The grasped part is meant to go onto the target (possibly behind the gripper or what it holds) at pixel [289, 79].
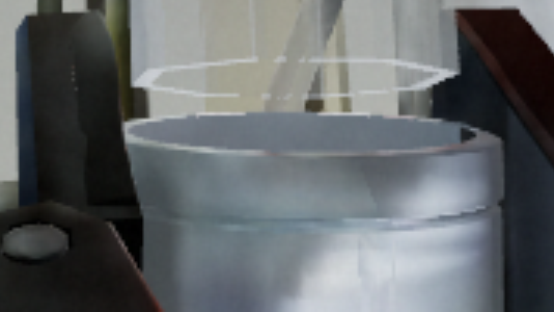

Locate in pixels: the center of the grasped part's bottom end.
[298, 130]
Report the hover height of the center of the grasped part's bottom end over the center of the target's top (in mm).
4.5
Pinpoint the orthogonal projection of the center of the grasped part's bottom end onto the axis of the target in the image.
[292, 135]
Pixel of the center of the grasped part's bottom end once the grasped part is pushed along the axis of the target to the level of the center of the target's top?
[295, 73]
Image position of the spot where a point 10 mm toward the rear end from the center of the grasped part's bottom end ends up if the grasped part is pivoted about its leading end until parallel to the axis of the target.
[304, 262]
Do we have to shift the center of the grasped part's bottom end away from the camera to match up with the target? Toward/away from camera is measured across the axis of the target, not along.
Yes
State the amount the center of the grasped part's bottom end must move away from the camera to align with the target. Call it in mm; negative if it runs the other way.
+3.6
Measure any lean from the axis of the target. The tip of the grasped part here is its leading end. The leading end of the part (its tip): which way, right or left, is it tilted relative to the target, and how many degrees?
Right, 2°
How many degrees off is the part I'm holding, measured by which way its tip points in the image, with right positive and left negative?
2°
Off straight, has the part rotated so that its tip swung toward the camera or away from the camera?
Toward the camera
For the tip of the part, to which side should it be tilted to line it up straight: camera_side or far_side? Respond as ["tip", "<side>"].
["tip", "far_side"]
